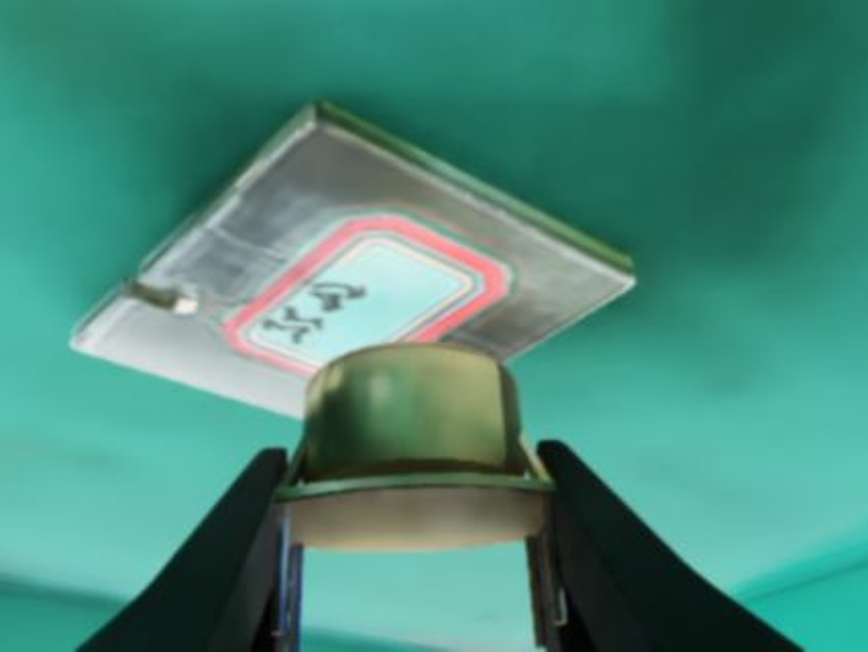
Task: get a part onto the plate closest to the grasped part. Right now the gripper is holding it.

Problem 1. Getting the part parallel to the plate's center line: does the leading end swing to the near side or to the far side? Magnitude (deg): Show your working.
Leading end at [410, 377]
20 mm back along its center line: [415, 546]
If it were straight, that would be at [412, 541]
The difference has a component of 5.7 px to the far side
At about 3.14 px/mm, that's 5.7 / 3.14 = 1.8 mm
Its rear end leans asin(1.8 / 20) = 5° that way, so its leading end points to the near side
=> 5° to the far side
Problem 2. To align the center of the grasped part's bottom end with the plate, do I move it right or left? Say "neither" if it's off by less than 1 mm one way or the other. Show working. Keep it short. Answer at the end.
Leading end at [410, 377], plate at [342, 318]
Gap along the axis ≈ 9.0 mm
Pushed straight on, it lands at [410, 315]
Its miss has a component of 67.9 px right
Scale that way ≈ 7.62 px/mm
Offset = 67.9 / 7.62 = 8.9 mm
=> left
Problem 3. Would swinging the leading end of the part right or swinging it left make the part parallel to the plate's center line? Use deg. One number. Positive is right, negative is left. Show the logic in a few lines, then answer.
Leading end at [410, 377]
20 mm back along its center line: [415, 546]
If it were straight, that would be at [412, 541]
The difference has a component of 3.6 px right
At about 8.99 px/mm, that's 3.6 / 8.99 = 0.4 mm
Its rear end leans asin(0.4 / 20) = 1° that way, so its leading end points left
=> 1
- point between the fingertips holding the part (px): [412, 482]
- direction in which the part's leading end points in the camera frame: [-0.04, -0.81, 0.59]
